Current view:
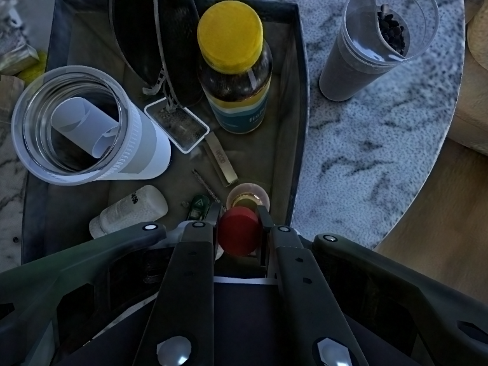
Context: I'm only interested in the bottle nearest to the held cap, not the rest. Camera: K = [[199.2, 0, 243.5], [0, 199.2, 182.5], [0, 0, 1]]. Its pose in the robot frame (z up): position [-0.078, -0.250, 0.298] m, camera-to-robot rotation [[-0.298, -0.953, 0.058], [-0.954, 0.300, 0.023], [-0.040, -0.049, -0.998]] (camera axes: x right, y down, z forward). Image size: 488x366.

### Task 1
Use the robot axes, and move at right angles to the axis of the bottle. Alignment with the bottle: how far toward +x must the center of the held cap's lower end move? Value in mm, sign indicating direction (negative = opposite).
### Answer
5
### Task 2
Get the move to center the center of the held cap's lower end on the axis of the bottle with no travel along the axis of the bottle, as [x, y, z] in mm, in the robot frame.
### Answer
[5.1, -5.4, 0.0]
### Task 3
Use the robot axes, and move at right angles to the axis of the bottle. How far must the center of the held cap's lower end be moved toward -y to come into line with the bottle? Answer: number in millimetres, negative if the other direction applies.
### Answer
5
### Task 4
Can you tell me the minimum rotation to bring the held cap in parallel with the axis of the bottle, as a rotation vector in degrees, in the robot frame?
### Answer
[0, 15, 0]
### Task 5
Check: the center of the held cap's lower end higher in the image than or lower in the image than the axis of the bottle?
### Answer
Lower
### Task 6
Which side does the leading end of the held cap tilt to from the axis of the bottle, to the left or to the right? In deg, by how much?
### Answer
Left, 4°
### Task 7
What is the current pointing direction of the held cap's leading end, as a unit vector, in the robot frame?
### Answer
[0.26, -0.01, -0.97]
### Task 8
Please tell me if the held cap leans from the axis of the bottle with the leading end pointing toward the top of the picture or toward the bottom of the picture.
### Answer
Up
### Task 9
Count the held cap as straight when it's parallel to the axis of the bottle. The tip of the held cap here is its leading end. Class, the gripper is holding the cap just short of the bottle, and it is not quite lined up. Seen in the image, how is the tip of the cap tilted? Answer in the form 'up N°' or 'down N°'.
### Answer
up 14°
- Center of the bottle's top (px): (246, 211)
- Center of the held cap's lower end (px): (239, 225)
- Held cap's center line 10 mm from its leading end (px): (239, 232)
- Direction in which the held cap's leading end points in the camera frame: [-0.03, -0.20, 0.98]
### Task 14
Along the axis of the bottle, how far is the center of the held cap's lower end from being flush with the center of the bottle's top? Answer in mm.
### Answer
Can't tell exactly when looking along the axis: about 8 to 23 mm. A side view would help.
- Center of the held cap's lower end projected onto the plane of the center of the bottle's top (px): (240, 221)
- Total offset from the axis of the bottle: 7 mm
